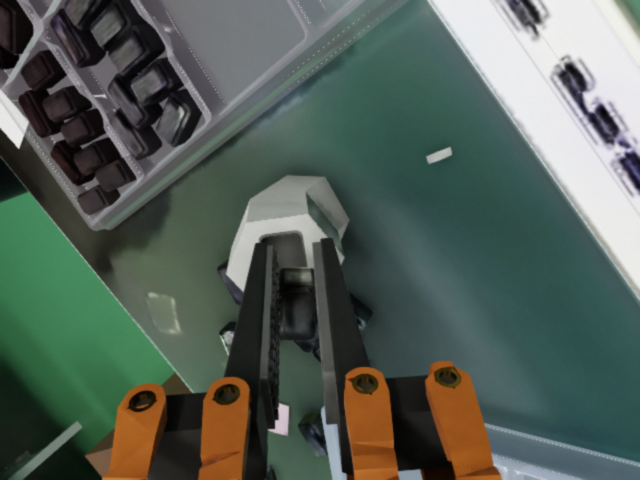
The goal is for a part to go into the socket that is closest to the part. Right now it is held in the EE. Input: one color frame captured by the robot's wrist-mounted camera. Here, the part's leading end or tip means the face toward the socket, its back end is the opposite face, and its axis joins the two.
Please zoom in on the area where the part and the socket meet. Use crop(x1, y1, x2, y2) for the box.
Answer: crop(210, 200, 380, 370)
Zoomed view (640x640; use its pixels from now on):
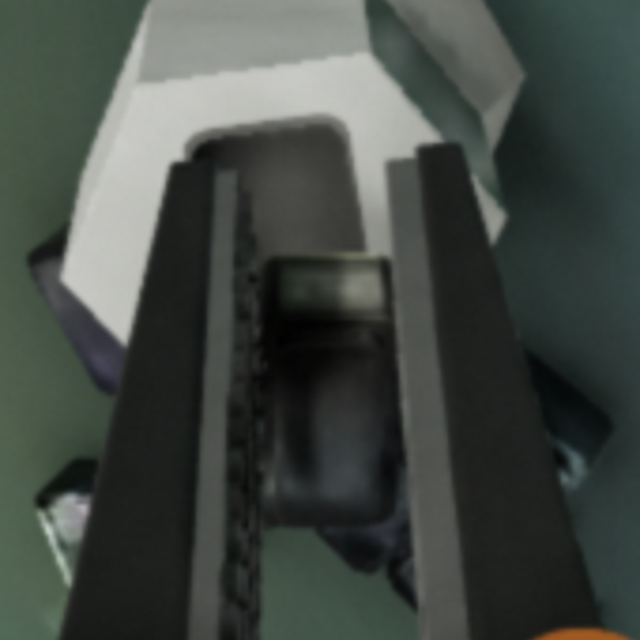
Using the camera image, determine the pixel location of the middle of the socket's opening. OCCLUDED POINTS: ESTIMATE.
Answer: (284, 250)
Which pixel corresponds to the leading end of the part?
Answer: (326, 357)
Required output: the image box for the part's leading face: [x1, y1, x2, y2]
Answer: [256, 251, 399, 456]
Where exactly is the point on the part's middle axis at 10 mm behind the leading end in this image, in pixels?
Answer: (328, 419)
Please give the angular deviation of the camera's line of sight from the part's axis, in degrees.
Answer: 38 deg
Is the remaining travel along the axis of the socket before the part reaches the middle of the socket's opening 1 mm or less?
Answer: no
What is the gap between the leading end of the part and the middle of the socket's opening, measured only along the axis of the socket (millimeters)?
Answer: 17 mm
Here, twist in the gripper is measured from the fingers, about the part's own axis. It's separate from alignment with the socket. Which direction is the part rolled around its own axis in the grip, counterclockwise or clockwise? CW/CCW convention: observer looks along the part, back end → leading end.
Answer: clockwise
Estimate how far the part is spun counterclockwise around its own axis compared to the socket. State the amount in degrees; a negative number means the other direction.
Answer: -9
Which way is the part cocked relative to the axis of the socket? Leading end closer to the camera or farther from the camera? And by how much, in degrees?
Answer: closer, 7 deg
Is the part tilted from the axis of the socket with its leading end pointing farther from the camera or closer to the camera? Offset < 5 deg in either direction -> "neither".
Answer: closer
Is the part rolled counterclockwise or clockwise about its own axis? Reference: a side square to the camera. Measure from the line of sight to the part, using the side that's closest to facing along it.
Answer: clockwise
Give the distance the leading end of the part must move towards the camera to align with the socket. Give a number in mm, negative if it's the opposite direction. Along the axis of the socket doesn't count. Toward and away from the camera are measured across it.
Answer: 4
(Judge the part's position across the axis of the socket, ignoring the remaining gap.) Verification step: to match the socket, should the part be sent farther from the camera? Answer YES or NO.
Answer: NO
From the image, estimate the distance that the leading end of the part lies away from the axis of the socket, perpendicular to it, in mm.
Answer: 6 mm
